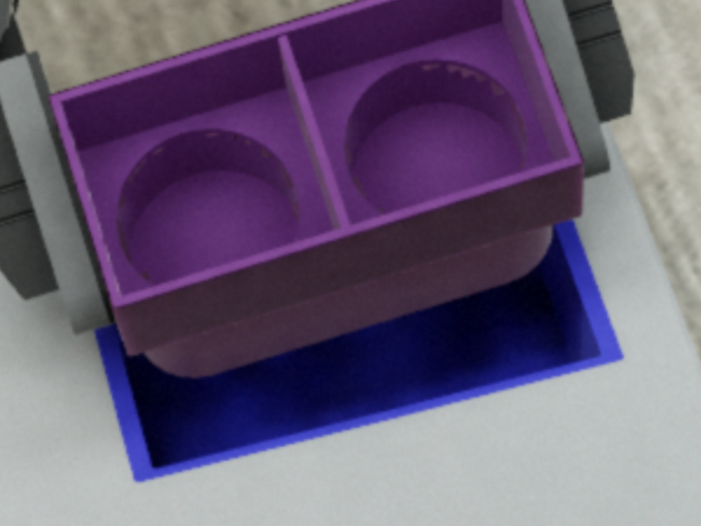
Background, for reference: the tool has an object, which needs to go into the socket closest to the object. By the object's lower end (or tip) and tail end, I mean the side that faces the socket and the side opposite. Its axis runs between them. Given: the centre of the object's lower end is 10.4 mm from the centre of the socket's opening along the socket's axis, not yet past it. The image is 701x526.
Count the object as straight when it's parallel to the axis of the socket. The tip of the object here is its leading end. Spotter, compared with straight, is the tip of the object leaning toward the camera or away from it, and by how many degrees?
Away from the camera, 11°
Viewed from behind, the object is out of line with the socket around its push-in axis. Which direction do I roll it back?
Clockwise
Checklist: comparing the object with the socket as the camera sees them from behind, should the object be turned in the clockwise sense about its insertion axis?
Yes
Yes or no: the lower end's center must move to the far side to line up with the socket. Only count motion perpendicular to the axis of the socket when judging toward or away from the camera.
no
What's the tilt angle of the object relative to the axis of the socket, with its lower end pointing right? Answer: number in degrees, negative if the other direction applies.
+2
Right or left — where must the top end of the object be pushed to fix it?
It must be pushed to the right.
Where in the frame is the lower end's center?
[331, 238]
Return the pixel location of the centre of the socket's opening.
[348, 315]
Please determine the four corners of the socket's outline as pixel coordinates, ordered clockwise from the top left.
[99, 274], [534, 168], [602, 356], [152, 470]
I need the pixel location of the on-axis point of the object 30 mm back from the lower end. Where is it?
[318, 155]
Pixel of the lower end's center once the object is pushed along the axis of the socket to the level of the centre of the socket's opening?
[334, 277]
